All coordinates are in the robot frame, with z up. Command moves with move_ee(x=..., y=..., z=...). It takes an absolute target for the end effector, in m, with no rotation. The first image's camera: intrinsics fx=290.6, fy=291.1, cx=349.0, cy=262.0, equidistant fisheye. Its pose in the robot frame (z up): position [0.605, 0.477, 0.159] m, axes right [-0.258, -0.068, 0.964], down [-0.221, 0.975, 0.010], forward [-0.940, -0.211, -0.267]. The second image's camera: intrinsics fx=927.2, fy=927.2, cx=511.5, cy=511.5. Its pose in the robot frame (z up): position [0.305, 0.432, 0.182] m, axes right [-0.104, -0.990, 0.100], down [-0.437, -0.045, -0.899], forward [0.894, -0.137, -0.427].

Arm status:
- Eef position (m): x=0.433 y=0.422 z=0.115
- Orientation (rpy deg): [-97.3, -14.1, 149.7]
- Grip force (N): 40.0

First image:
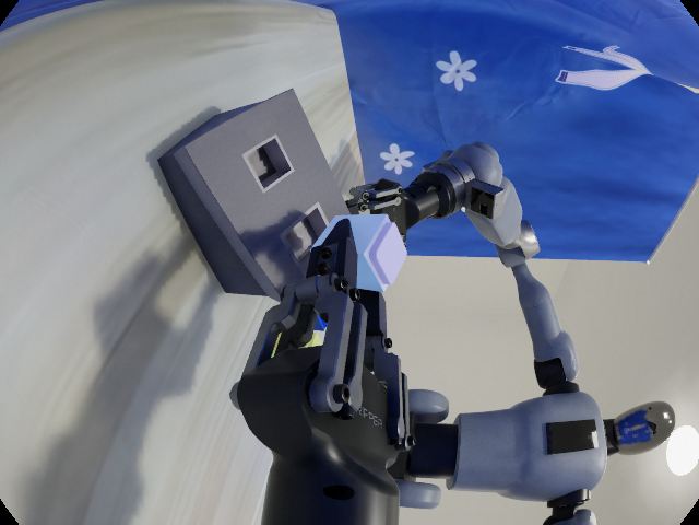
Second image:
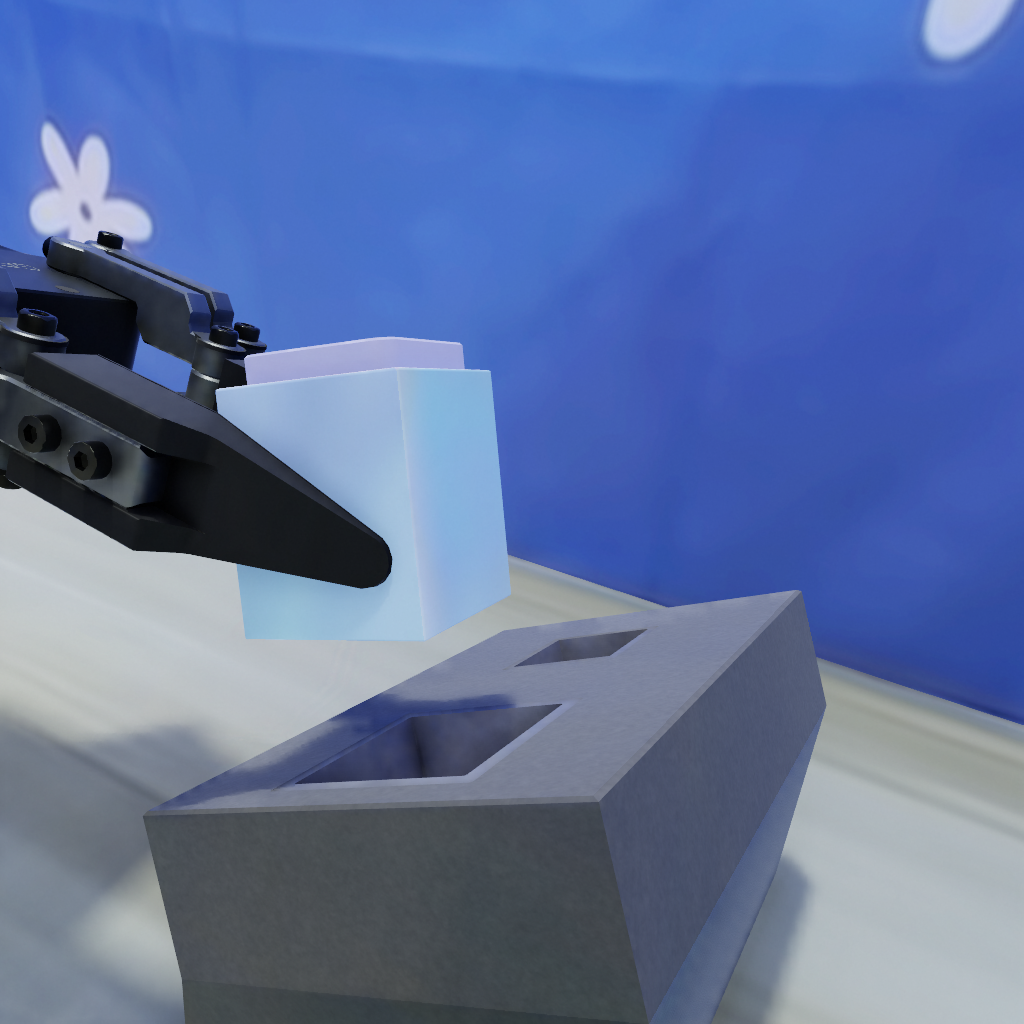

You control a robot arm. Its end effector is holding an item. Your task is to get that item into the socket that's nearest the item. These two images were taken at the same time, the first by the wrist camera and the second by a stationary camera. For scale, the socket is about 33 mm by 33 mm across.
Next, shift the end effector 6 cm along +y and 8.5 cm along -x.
move_ee(x=0.348, y=0.482, z=0.115)
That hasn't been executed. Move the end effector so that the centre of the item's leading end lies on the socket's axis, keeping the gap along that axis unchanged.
move_ee(x=0.435, y=0.419, z=0.115)
